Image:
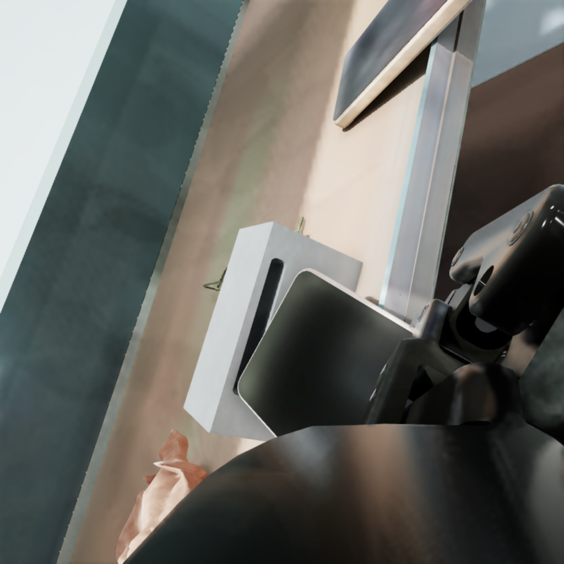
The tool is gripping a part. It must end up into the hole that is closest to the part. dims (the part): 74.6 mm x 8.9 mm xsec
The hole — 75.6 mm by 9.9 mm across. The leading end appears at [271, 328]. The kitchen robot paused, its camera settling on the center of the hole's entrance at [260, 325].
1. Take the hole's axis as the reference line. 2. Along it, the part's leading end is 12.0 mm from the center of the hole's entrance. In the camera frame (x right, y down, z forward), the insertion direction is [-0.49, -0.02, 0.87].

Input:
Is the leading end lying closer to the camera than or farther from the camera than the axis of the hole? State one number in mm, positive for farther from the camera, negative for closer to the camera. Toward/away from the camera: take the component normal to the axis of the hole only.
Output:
0.1
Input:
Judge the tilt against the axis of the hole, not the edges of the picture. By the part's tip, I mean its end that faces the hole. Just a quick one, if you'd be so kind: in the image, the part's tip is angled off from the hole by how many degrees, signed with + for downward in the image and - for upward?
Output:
-19.2°
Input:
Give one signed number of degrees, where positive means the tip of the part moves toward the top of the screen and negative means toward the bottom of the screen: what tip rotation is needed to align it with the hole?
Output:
-19.2
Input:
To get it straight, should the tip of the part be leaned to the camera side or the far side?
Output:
Lean it 17.0° to the far side.
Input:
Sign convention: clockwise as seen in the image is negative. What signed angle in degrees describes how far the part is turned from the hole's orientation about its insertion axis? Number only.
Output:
-1.6
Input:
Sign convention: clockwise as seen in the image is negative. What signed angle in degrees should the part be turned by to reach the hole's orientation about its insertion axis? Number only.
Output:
1.6
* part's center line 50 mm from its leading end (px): [339, 385]
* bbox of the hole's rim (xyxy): [233, 258, 286, 396]
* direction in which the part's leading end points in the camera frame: [-0.60, -0.40, 0.69]
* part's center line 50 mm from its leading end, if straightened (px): [329, 342]
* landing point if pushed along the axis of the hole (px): [260, 326]
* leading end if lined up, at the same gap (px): [270, 328]
